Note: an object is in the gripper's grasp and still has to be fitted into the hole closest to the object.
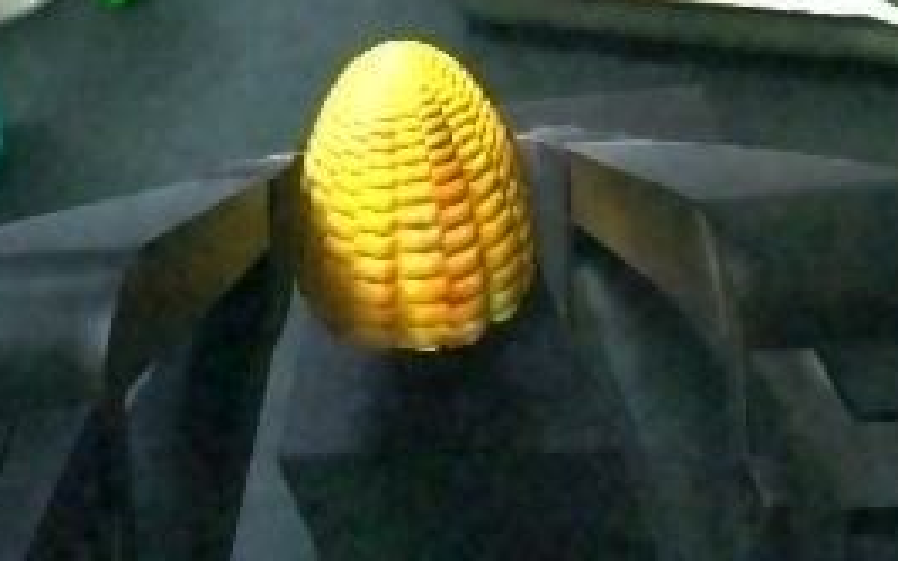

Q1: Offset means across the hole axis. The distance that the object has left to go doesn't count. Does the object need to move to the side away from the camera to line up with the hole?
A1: Yes
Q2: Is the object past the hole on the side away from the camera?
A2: No
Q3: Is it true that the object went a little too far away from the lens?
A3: No
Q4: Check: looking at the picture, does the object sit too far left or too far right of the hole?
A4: Too far left
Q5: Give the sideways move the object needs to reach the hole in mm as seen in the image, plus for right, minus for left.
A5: +20.9 mm
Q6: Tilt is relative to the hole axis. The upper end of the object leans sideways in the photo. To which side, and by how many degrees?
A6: Right, 8°
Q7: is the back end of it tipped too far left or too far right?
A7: right
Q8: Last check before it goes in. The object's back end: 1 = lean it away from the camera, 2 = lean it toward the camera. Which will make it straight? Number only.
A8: 2
